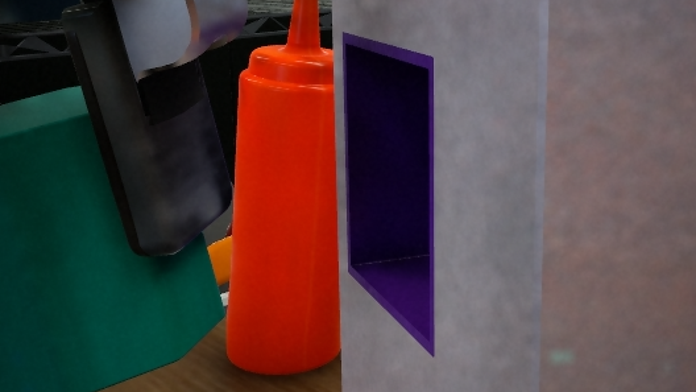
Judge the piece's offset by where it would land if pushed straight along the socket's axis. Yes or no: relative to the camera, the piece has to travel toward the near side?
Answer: Yes
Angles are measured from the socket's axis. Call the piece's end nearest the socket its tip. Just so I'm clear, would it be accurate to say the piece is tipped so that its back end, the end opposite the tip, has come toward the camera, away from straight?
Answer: Yes
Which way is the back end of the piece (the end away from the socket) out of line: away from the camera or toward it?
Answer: Toward it
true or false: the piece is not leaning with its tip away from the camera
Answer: false
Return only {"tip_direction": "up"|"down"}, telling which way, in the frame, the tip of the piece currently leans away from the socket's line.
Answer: {"tip_direction": "up"}
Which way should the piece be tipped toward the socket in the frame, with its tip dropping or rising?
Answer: dropping
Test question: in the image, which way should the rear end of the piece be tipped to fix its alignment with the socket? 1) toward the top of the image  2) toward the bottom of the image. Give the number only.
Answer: 1
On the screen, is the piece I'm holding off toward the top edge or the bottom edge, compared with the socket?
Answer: top
